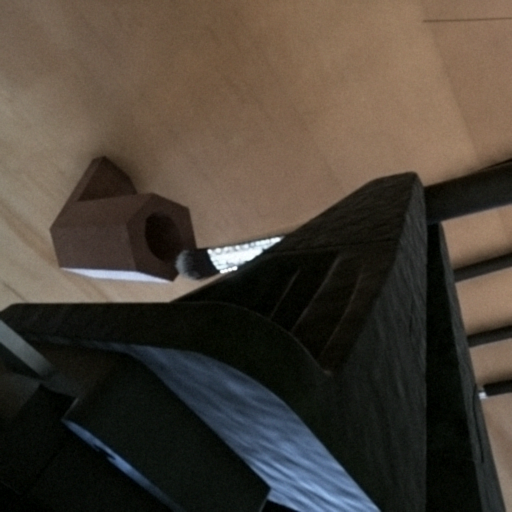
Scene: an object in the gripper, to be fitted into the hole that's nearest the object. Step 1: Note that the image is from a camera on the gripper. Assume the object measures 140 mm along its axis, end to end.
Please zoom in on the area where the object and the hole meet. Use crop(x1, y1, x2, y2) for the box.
crop(120, 180, 290, 350)
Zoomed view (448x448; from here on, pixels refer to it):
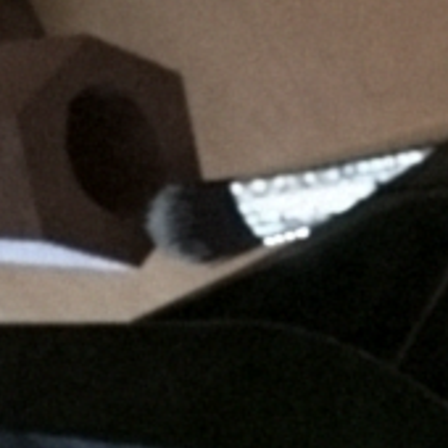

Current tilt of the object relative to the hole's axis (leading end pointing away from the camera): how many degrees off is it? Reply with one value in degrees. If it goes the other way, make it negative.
-5

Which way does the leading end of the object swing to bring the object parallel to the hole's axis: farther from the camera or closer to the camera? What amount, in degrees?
5° farther
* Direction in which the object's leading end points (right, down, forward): [-0.78, 0.20, 0.60]
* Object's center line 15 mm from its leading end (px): (257, 211)
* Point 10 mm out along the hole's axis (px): (174, 151)
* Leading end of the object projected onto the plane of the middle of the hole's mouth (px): (135, 236)
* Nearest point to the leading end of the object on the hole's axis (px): (137, 152)
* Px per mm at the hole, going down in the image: 9.1

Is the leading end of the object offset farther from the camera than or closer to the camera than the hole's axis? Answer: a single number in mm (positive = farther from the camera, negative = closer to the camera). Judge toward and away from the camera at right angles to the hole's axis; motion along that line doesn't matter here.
2.7

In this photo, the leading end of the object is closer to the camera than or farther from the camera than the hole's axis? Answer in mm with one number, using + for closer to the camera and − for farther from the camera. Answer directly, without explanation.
-2.7

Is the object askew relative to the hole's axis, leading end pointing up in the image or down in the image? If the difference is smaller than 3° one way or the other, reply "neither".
Down
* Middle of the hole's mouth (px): (115, 153)
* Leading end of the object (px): (156, 237)
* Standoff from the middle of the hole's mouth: 3.8 mm
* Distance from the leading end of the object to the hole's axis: 9.6 mm
